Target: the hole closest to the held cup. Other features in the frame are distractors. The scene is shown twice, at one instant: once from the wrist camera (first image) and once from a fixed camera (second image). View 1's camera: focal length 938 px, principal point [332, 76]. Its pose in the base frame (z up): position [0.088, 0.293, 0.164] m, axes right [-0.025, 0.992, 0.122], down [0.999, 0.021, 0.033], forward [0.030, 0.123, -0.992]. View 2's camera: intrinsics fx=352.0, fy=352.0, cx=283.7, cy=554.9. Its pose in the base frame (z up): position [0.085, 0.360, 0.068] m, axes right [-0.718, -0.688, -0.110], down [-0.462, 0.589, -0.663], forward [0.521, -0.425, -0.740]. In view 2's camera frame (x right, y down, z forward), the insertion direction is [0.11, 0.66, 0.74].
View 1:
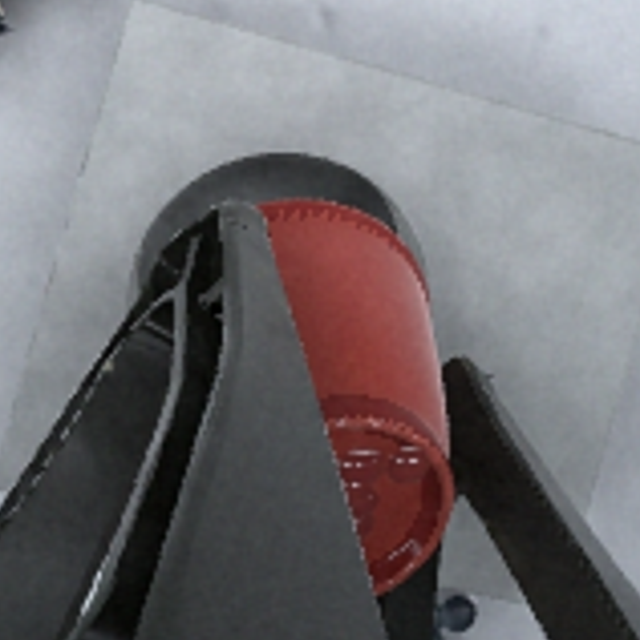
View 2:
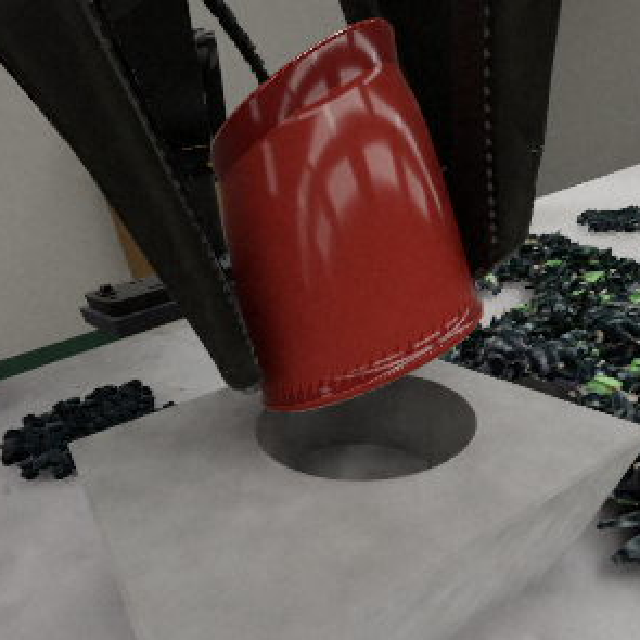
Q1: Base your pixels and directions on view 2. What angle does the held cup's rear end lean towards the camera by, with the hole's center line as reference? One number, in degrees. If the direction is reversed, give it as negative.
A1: -6
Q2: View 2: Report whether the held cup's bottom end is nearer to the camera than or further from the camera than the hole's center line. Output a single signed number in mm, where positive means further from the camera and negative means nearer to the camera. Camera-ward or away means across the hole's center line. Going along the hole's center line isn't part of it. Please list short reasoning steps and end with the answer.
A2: View 2: leading end at [360, 358], hole at [359, 416]
View 1: leading end at [284, 330], hole at [281, 302]
Let g be the gap along the axis, d the offset away from view 2's camera, and s the offset to the right in view 2
s ≈ -0.5 mm
In view 2 it looks 9.7 mm out along the axis: 0.89 g + 0.46 d = 9.7
In view 1 it looks -0.5 mm across the axis (right is positive): -0.94 d - 0.33 s = -0.5
Solving: g = 10.5 mm, d = 0.7 mm
Answer: 0.7
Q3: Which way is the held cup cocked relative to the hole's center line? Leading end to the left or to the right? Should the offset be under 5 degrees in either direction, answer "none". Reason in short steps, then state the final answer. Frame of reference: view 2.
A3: Leading end at [360, 358]
30 mm back along its center line: [298, 120]
If it were straight, that would be at [372, 82]
The difference has a component of 77.7 px to the left
At about 8.3 px/mm, that's 77.7 / 8.3 = 9.4 mm
Its rear end leans asin(9.4 / 30) = 18° that way, so its leading end points to the right
Answer: right
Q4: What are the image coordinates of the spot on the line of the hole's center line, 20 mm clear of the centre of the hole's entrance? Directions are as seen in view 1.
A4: [292, 348]
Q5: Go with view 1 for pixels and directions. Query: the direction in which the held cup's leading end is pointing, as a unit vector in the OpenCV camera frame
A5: [-0.21, -0.34, 0.92]
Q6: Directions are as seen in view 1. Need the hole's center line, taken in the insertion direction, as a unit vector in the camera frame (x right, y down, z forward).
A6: [-0.12, -0.03, 0.99]
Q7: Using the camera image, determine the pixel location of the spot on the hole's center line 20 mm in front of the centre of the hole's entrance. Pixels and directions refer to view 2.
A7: [366, 295]
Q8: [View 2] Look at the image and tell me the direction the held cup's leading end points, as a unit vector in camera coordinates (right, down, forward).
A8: [0.40, 0.71, 0.58]
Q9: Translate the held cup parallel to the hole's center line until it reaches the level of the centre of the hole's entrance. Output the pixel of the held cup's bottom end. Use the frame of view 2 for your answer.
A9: [357, 414]
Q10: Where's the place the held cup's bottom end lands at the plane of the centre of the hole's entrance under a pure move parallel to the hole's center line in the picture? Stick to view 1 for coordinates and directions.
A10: [278, 307]
